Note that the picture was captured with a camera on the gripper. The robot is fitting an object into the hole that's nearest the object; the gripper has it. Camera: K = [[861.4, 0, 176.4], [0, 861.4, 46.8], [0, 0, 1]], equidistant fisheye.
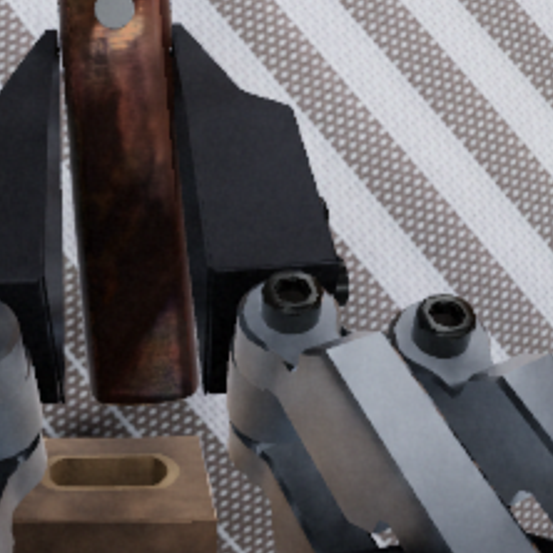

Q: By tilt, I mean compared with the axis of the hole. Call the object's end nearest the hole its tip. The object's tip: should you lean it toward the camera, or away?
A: toward
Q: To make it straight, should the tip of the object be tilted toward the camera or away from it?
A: The tip should be tilted 5° toward the camera.
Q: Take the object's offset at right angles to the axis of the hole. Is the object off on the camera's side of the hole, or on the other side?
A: the other side
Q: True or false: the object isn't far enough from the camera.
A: False
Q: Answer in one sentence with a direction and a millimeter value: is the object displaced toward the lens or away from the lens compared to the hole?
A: It is displaced 8.4 mm away from the lens.
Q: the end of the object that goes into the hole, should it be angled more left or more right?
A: left
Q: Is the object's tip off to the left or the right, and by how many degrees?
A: The right, 3°
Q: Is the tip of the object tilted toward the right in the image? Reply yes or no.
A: yes
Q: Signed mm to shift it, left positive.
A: 6.4 mm
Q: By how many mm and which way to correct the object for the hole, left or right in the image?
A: 6.4 mm left
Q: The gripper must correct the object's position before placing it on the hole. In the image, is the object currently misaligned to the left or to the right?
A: To the right
